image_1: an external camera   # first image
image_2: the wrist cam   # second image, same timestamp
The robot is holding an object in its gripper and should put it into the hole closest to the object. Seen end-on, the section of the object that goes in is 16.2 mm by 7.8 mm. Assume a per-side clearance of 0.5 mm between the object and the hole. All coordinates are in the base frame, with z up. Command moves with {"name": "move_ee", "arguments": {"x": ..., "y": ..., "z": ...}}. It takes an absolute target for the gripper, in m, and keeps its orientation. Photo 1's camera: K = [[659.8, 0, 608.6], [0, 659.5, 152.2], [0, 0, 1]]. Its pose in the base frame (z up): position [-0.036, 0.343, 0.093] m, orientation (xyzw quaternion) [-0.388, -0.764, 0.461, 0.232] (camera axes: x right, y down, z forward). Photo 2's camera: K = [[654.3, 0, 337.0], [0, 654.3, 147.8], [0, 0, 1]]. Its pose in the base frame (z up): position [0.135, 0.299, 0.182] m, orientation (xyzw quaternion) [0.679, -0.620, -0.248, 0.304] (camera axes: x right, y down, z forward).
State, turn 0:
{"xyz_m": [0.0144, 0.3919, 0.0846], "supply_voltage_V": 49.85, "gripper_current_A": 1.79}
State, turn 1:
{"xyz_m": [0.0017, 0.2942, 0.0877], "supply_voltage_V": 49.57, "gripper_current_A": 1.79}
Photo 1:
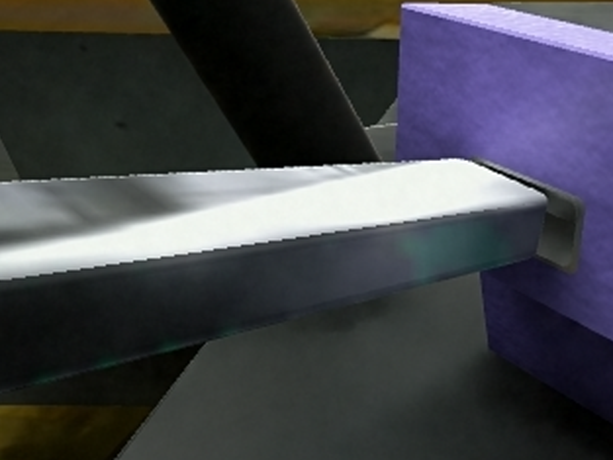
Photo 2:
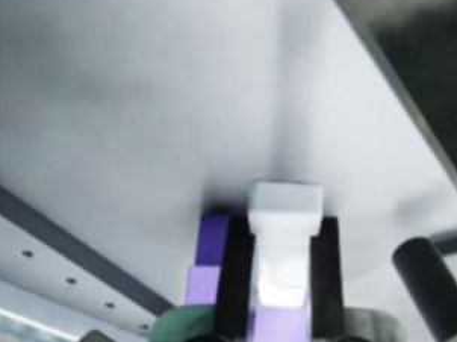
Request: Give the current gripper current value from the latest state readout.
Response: 1.79 A

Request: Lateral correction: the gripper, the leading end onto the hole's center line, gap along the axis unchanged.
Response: {"name": "move_ee", "arguments": {"x": 0.0018, "y": 0.2966, "z": 0.0872}}

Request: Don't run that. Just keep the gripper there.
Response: {"name": "move_ee", "arguments": {"x": 0.0017, "y": 0.2942, "z": 0.0877}}
